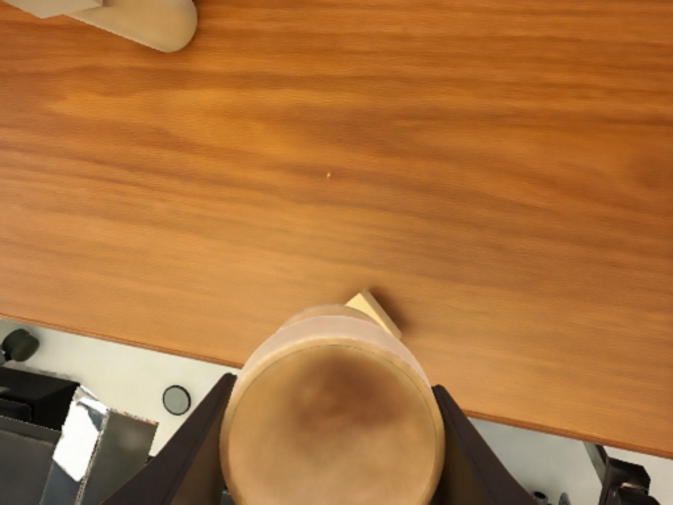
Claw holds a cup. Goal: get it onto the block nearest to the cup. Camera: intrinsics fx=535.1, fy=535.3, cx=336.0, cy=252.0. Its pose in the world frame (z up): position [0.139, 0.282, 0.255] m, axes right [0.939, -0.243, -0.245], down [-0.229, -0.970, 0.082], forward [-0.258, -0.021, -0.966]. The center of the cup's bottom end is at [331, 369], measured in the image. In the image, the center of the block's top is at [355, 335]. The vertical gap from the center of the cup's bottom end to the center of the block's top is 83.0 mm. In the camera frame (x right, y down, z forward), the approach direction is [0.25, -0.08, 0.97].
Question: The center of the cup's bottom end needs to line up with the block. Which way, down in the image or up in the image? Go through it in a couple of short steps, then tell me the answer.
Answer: Leading end at [331, 369], block at [355, 335]
Gap along the axis ≈ 83.0 mm
Pushed straight on, it lands at [377, 316]
Its miss has a component of 20.1 px up in the image
Scale that way ≈ 2.13 px/mm
Offset = 20.1 / 2.13 = 9.4 mm
=> down
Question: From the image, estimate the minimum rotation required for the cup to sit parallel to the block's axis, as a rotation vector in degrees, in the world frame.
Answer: [-3, -15, 0]
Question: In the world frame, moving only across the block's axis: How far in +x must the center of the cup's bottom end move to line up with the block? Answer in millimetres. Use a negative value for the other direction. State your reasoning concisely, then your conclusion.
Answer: Move right ≈ -10.2 mm, along [0.97, -0.25, 0.00]
Move down in the image ≈ 9.5 mm, along [-0.25, -0.97, 0.00]
x: -10.2 × 0.97 + 9.5 × -0.25 = -12.3 mm
=> -12.3
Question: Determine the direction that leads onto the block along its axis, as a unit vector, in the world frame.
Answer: [0.00, 0.00, -1.00]
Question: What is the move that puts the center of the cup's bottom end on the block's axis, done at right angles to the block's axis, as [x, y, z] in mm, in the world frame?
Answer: [-12.3, -6.6, 0.0]
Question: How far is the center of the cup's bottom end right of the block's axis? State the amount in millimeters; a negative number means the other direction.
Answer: 10.2
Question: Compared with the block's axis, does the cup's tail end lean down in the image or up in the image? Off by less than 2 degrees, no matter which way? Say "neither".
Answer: neither
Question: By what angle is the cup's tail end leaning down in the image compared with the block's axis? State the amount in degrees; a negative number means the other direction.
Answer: -1
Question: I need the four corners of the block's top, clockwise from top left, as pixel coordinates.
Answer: [313, 329], [359, 291], [399, 341], [350, 378]
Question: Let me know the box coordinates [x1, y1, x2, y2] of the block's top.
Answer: [313, 291, 399, 378]
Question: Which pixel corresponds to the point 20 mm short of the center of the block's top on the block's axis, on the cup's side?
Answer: [345, 346]
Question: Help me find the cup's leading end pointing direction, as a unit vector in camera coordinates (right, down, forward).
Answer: [-0.02, -0.07, 1.00]
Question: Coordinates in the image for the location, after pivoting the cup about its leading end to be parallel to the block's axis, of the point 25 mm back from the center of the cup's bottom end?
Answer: [307, 397]
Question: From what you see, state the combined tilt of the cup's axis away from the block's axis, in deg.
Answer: 15
